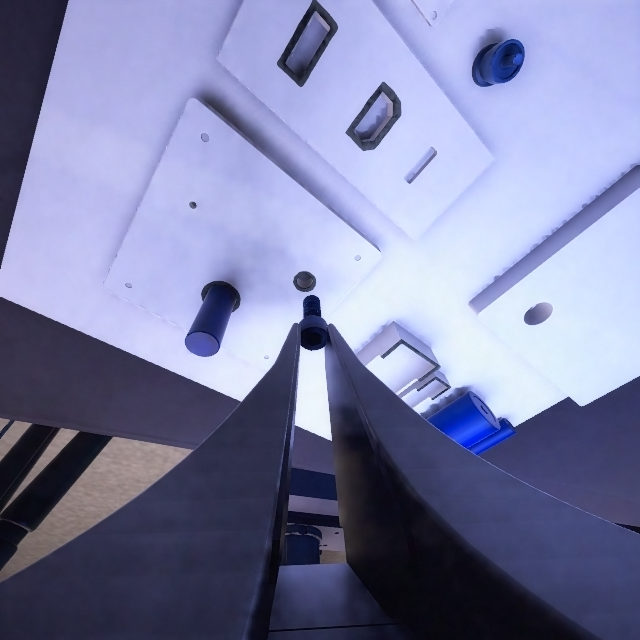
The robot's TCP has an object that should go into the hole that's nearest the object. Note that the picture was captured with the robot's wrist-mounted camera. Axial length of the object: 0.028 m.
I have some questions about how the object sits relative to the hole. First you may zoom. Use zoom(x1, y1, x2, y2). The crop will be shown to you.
zoom(230, 220, 360, 350)
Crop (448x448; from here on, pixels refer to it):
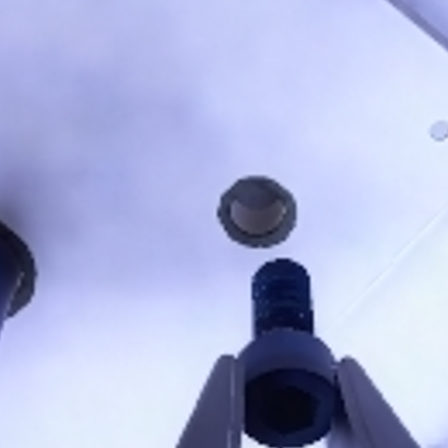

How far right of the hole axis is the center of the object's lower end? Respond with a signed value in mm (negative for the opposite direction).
+3.1

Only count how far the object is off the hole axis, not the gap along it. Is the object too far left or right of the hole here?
right

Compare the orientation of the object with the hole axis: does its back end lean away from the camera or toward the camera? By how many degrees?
away, 1 degree

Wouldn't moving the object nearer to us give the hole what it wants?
No
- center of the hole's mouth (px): (257, 213)
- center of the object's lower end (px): (281, 281)
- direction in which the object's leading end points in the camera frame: [-0.05, -0.59, 0.81]
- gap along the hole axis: 30.9 mm
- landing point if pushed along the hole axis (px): (275, 180)
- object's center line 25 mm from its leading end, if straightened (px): (287, 392)
